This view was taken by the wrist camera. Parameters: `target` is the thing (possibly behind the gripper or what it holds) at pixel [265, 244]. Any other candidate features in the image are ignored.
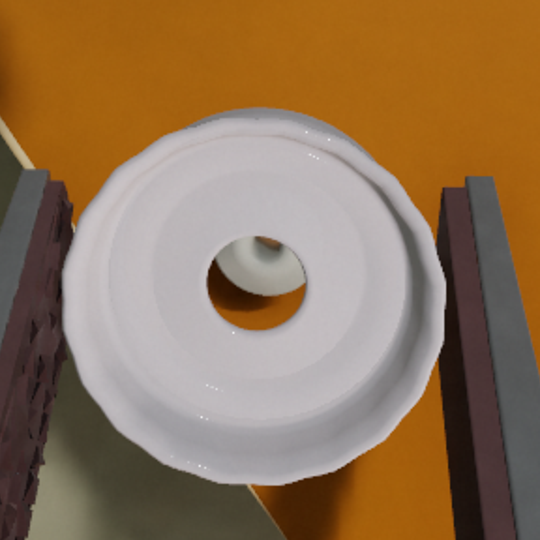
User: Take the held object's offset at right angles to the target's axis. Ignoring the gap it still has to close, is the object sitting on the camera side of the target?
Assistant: Yes
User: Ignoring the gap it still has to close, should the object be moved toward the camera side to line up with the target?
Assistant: No
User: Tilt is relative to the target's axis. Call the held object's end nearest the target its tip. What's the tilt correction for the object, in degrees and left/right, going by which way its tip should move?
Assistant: 4° right
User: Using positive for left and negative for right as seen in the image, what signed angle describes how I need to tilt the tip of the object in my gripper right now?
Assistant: -4°
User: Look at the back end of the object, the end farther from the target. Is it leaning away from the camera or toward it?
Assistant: Toward it
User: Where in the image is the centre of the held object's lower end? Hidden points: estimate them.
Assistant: (260, 252)
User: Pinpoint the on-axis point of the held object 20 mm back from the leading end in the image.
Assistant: (253, 299)
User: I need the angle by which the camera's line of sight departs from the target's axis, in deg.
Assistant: 19°
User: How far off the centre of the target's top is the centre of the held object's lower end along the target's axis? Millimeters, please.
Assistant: 11 mm
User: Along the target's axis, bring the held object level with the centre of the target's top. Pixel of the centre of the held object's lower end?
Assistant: (269, 230)
